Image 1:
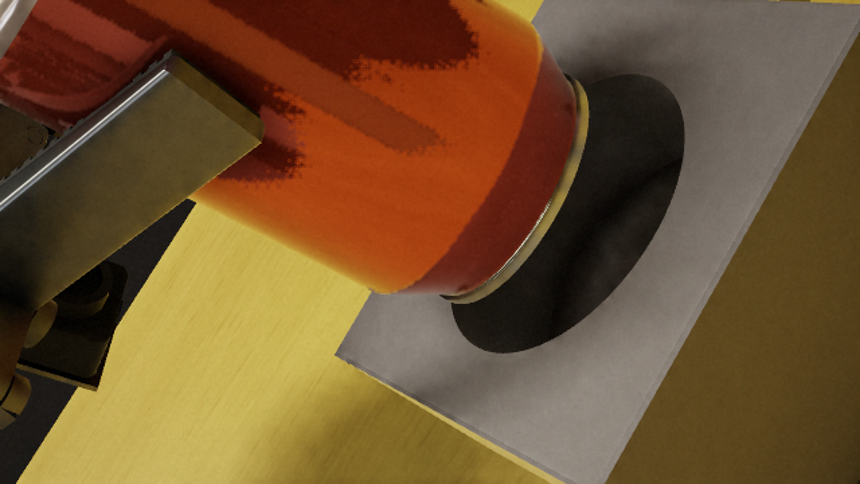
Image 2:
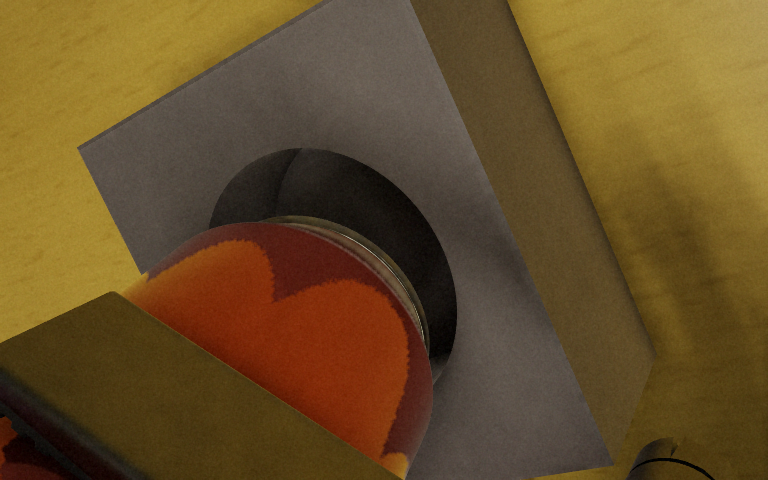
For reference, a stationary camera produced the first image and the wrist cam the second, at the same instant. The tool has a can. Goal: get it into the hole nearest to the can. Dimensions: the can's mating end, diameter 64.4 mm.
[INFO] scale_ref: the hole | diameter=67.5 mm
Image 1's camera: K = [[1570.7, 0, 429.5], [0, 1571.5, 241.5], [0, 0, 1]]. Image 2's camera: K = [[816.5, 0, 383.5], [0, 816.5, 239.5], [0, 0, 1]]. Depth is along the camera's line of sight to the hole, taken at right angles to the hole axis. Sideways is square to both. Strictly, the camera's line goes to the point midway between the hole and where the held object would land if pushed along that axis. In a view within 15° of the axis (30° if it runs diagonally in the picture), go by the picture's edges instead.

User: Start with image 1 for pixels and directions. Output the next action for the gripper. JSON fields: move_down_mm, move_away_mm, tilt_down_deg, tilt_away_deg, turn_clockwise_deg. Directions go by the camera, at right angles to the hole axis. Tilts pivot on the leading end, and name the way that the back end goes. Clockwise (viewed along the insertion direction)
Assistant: {"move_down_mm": -2.7, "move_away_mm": -4.7, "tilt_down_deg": -6, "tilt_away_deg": -6, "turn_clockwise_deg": 0}
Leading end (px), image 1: x=510, y=189
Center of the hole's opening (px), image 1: x=560, y=210
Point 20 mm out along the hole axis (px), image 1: x=492, y=161
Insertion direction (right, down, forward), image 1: [0.73, 0.49, 0.47]
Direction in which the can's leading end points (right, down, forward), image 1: [0.82, 0.44, 0.37]
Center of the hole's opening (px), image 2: x=322, y=289
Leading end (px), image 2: x=315, y=324
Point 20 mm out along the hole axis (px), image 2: x=275, y=324
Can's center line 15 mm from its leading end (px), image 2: x=287, y=360
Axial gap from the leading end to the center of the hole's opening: 10.0 mm
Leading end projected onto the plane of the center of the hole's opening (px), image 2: x=337, y=306
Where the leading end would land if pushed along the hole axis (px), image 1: x=543, y=213
